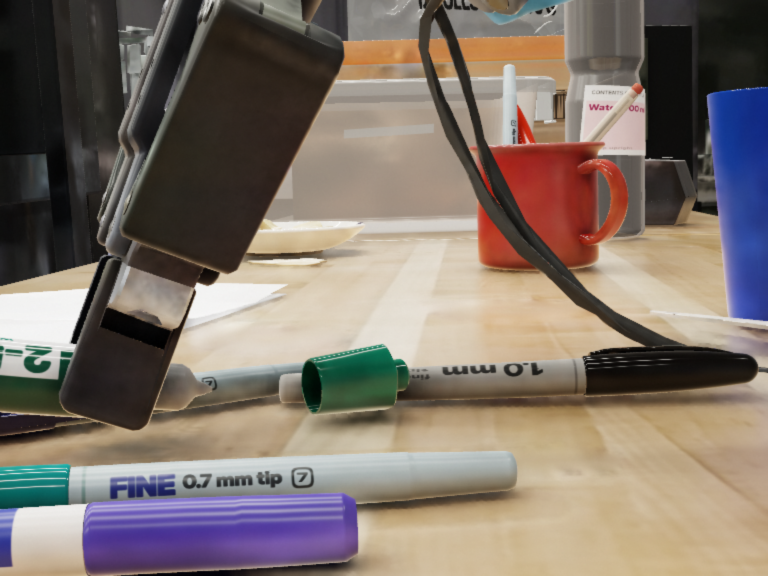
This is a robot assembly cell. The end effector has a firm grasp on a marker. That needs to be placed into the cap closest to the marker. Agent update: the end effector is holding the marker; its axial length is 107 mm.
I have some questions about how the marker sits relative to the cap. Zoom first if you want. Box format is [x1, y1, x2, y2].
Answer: [140, 250, 390, 500]
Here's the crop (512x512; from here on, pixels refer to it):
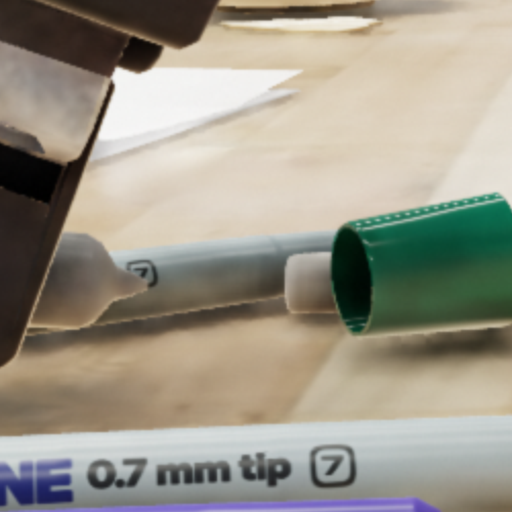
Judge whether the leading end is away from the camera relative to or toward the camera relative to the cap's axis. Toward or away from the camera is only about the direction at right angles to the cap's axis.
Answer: toward
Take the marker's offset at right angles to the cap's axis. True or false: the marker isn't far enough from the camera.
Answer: True
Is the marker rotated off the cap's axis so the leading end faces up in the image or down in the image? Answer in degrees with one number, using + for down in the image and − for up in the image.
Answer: 11
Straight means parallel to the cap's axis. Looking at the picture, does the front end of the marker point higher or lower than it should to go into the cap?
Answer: lower
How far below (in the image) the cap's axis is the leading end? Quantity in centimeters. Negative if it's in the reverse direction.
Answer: -0.21
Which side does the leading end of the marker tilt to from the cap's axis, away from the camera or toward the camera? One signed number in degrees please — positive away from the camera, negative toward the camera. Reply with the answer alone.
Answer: -7
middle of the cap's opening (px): (351, 279)
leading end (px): (147, 285)
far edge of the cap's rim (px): (332, 281)
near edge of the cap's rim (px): (371, 277)
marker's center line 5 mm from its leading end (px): (107, 282)
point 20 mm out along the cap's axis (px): (207, 295)
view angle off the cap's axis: 69 deg
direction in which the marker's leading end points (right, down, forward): [0.94, 0.12, 0.31]
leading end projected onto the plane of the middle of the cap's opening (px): (362, 262)
